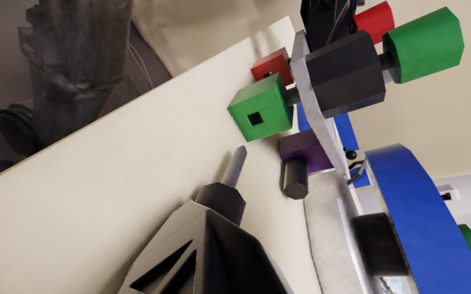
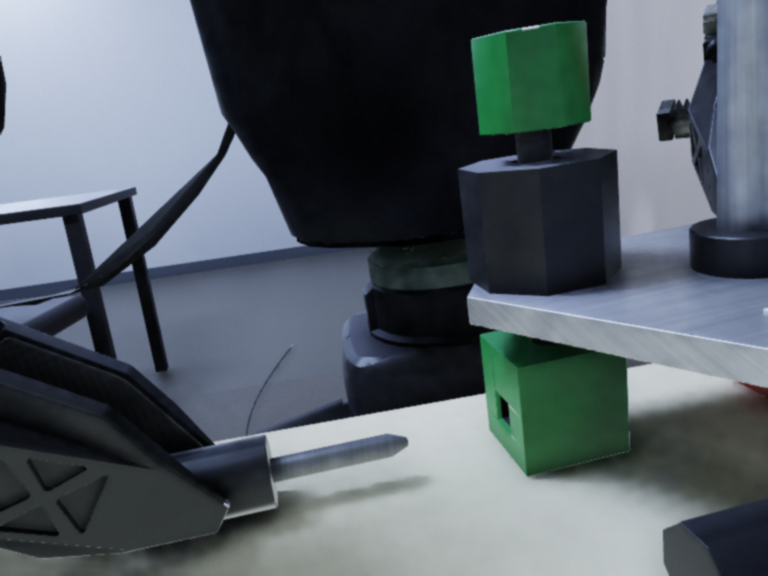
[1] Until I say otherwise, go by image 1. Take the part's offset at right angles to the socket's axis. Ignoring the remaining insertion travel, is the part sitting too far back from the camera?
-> Yes.
